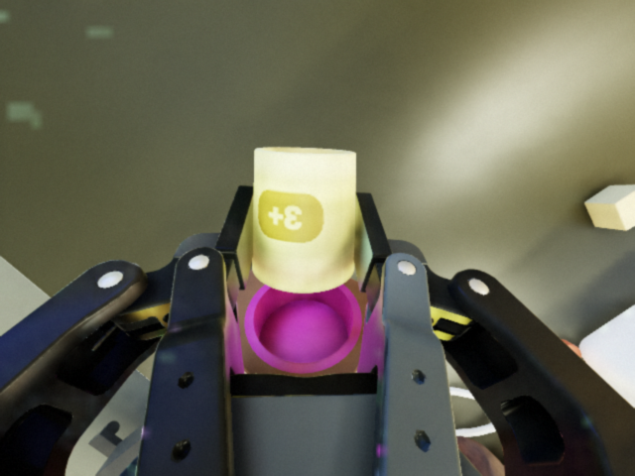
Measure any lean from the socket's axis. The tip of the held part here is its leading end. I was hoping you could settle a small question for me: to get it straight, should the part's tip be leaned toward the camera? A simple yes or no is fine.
No
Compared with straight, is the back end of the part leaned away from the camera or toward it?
Away from the camera
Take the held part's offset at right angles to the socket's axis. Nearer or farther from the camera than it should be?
farther
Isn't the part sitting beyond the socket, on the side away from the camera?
Yes
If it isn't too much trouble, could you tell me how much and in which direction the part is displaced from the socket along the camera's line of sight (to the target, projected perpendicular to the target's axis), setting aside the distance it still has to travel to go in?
7.5 mm away from the camera
